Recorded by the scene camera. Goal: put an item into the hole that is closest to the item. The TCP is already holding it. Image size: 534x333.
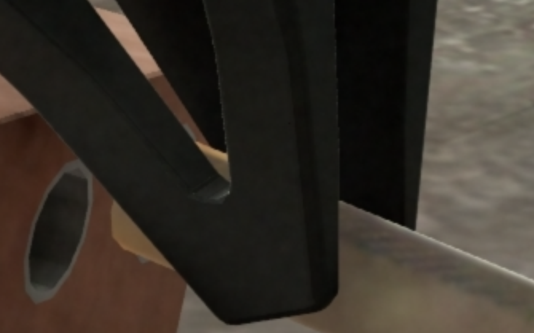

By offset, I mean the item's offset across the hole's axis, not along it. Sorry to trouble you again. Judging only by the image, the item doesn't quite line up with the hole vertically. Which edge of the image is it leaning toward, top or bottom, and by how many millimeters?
Top, 7.1 mm
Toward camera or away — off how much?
3.7 mm toward the camera.
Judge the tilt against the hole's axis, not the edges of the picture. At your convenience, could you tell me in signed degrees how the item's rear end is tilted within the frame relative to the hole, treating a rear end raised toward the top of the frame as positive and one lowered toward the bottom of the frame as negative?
-5°
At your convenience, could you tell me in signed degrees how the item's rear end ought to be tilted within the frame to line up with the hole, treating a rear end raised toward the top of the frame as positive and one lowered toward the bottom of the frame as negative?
+5°
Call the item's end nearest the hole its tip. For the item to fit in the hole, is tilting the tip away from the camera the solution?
No
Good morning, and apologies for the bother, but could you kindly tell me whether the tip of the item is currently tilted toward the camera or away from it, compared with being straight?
Away
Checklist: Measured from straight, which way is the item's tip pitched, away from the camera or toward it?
The tip is pitched 7° away from the camera.
